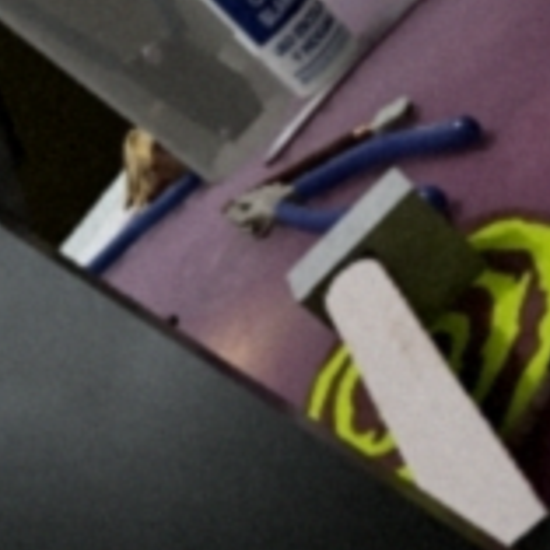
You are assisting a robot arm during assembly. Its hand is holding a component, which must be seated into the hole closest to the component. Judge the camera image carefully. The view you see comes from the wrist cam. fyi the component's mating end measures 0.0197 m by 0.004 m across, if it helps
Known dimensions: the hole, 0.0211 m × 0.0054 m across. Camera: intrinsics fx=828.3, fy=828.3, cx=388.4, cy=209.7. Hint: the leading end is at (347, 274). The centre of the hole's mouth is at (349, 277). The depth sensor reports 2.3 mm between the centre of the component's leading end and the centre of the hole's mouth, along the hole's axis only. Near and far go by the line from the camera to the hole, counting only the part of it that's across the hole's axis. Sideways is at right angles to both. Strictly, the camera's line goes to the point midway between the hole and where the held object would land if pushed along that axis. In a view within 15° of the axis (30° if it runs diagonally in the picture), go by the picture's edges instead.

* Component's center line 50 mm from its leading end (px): (403, 370)
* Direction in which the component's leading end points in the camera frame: [-0.32, -0.41, 0.86]
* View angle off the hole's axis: 26°
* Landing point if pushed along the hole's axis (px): (345, 271)
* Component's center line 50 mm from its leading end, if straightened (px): (392, 352)
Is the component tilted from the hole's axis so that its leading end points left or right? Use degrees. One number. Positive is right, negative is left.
0
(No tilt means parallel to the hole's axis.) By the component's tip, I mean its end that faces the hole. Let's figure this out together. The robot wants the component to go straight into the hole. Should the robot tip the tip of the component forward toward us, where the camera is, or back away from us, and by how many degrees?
Back away from us, 7 degrees.
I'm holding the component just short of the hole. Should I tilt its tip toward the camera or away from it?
Away from the camera.
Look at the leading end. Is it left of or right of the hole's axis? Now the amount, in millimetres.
Left, 0.2 mm
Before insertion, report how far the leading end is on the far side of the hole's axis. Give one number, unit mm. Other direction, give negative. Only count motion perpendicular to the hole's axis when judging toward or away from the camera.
-2.3
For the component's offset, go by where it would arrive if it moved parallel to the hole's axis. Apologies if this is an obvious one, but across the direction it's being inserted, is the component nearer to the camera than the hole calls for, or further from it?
nearer
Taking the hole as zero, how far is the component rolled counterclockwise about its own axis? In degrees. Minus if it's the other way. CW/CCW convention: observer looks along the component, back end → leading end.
-5
